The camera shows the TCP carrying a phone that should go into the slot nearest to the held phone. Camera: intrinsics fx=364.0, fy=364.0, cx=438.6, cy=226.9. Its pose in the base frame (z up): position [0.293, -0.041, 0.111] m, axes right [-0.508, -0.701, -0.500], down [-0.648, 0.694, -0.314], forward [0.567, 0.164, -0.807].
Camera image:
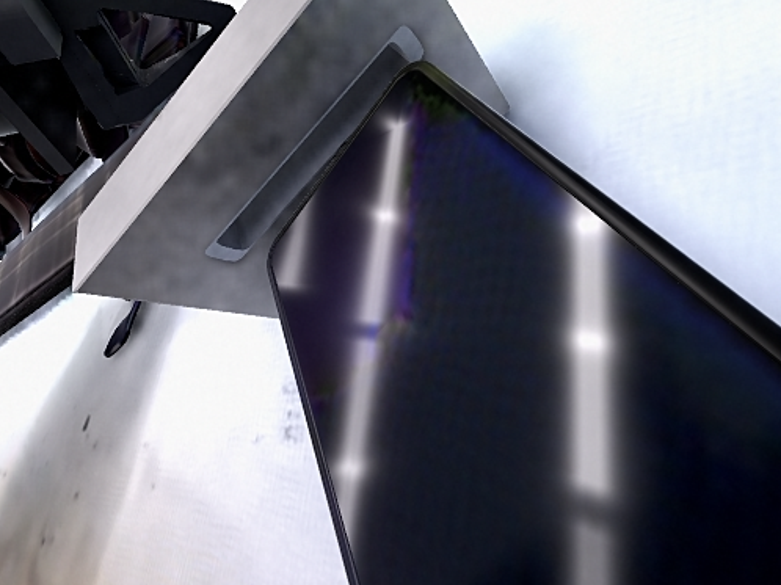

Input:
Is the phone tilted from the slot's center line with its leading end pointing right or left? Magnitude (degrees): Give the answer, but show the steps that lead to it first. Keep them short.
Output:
Leading end at [341, 166]
50 mm back along its center line: [412, 286]
If it were straight, that would be at [420, 289]
The difference has a component of 6.1 px left
At about 4.59 px/mm, that's 6.1 / 4.59 = 1.3 mm
Its tail end leans asin(1.3 / 50) = 1° that way, so its leading end points right
So: Right, 1 deg

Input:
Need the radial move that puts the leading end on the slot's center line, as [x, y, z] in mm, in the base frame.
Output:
[0.0, 3.4, 6.9]

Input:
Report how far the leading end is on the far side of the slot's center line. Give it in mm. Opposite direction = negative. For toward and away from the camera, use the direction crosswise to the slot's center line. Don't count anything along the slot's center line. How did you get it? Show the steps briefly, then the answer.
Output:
Leading end at [341, 166], slot at [311, 155]
Gap along the axis ≈ 4.2 mm
Pushed straight in, it lands at [336, 158]
Its miss has a component of 14.1 px away from the camera
Scale that way ≈ 2.8 px/mm
Offset = 14.1 / 2.8 = 5.0 mm
So: 5.0

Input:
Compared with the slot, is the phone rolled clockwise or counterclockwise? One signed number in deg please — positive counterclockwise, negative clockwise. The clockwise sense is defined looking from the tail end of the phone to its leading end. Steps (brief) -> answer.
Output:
Across its leading end, its midline runs from [279, 248] to [413, 70]
Matched to the slot, that would run from [269, 245] to [421, 78]
So it's rolled about 6° counterclockwise
So: 6

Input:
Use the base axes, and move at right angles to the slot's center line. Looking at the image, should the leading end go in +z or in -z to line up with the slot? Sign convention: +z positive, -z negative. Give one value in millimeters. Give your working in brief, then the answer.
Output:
Move right ≈ -5.9 mm, along [0.00, -0.92, -0.39]
Move away from the camera ≈ -5.0 mm, along [0.00, 0.39, -0.92]
z: -5.9 × -0.39 + -5.0 × -0.92 = 6.9 mm
So: 6.9

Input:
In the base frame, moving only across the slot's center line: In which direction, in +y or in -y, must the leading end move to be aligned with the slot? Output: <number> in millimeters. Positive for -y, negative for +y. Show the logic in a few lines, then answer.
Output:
Move right ≈ -5.9 mm, along [0.00, -0.92, -0.39]
Move away from the camera ≈ -5.0 mm, along [0.00, 0.39, -0.92]
y: -5.9 × -0.92 + -5.0 × 0.39 = 3.5 mm
So: -3.5

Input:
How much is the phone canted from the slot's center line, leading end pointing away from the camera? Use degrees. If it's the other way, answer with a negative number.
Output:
3

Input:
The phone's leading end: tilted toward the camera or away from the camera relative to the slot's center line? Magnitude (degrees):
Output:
Away, 3 deg

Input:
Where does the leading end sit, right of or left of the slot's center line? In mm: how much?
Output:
Right, 5.9 mm
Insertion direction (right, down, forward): [-0.51, -0.65, 0.57]
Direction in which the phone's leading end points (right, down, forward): [-0.47, -0.63, 0.62]
